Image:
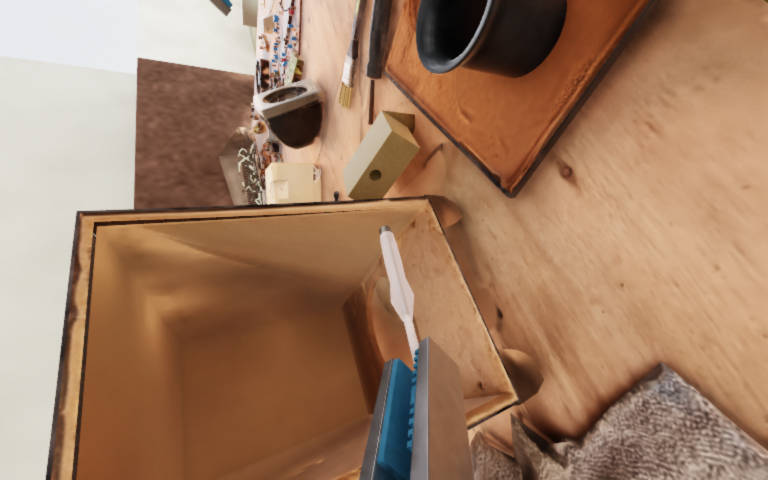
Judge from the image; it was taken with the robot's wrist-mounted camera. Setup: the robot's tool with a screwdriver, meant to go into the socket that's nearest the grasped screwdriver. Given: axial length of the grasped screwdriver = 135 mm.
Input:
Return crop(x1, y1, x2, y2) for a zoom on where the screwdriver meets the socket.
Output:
crop(310, 150, 440, 280)
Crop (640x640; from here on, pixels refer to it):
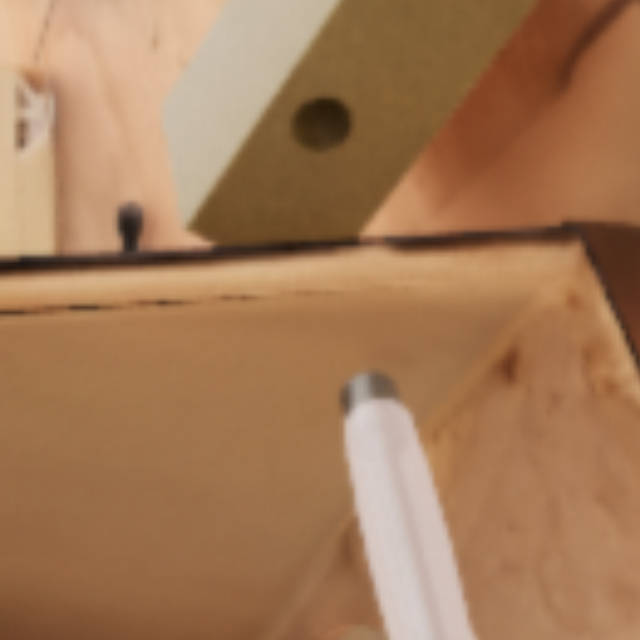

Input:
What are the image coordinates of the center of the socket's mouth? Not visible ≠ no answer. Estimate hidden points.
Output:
x=322, y=124

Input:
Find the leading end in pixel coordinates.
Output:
x=369, y=392

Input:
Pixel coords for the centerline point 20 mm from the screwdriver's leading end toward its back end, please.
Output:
x=392, y=484

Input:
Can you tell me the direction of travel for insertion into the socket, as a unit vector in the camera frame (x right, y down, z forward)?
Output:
[-0.19, -0.66, 0.72]

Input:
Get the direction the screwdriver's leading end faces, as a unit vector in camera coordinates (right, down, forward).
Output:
[-0.16, -0.65, 0.74]

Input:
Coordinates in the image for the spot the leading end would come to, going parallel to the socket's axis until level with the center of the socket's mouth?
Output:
x=291, y=133

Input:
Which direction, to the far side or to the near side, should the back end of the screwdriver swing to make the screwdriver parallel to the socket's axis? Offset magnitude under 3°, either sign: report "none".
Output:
none

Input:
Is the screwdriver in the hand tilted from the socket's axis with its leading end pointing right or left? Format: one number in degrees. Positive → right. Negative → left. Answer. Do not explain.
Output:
1.5

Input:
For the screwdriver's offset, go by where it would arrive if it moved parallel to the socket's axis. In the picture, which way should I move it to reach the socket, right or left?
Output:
right

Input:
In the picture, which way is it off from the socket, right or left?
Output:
left
